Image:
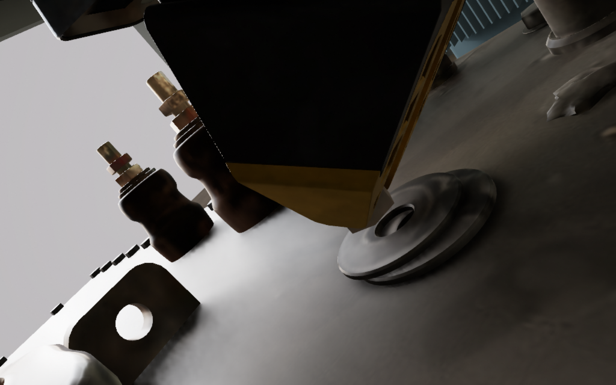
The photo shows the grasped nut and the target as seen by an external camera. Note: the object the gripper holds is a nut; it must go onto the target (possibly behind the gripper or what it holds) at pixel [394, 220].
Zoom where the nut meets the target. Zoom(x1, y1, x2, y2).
zoom(230, 90, 490, 350)
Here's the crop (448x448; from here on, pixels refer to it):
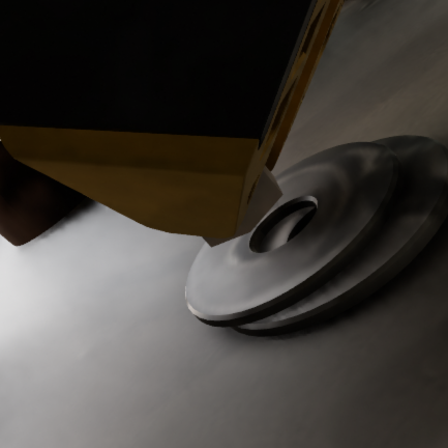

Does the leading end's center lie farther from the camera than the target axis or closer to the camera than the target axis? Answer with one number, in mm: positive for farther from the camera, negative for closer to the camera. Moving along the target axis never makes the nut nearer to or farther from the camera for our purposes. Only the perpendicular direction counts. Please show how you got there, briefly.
Leading end at (243, 211), target at (282, 223)
Gap along the axis ≈ 5.2 mm
Pushed straight on, it lands at (260, 232)
Its miss has a component of 6.5 px farther from the camera
Scale that way ≈ 2.3 px/mm
Offset = 6.5 / 2.3 = 2.8 mm
Answer: 2.8

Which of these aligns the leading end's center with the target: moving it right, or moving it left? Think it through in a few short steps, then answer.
Leading end at (243, 211), target at (282, 223)
Gap along the axis ≈ 5.2 mm
Pushed straight on, it lands at (260, 232)
Its miss has a component of 22.6 px left
Scale that way ≈ 5.76 px/mm
Offset = 22.6 / 5.76 = 3.9 mm
Answer: Right

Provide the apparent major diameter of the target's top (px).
258

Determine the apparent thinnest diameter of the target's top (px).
105

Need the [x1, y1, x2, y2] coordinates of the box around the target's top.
[182, 139, 396, 318]

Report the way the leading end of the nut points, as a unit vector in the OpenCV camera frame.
[0.64, 0.72, 0.26]

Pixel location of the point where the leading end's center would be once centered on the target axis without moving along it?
(264, 201)

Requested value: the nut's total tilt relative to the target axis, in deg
2
